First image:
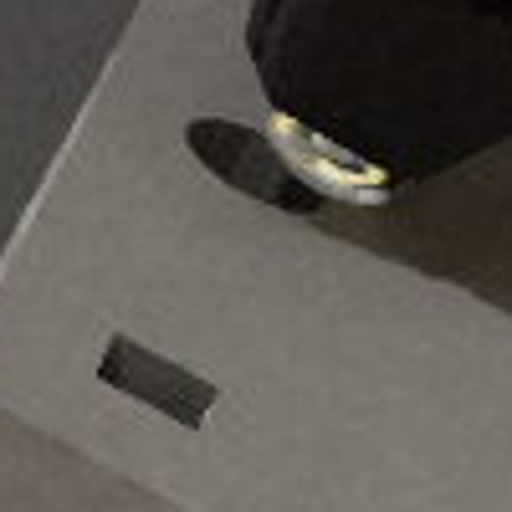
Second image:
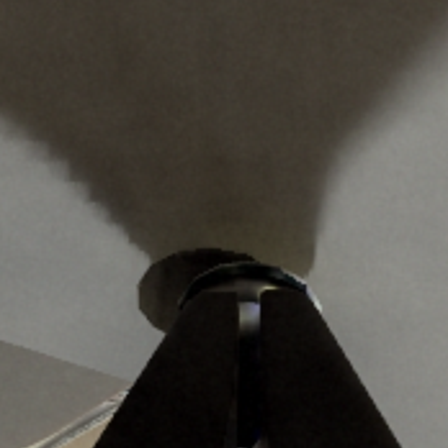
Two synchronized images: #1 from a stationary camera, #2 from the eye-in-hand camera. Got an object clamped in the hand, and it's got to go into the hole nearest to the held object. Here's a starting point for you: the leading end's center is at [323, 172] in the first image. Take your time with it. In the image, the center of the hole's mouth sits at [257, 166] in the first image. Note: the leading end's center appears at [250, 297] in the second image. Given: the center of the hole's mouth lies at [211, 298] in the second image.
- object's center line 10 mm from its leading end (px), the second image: [244, 416]
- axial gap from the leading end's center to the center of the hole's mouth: 2 mm
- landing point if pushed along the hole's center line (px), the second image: [251, 270]
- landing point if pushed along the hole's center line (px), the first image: [307, 201]

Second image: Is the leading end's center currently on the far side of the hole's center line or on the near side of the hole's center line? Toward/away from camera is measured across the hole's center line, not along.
near side

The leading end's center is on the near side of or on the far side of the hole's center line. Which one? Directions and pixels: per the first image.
near side

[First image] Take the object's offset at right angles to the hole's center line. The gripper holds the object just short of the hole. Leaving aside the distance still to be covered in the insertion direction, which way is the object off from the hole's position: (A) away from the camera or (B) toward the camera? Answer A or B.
B
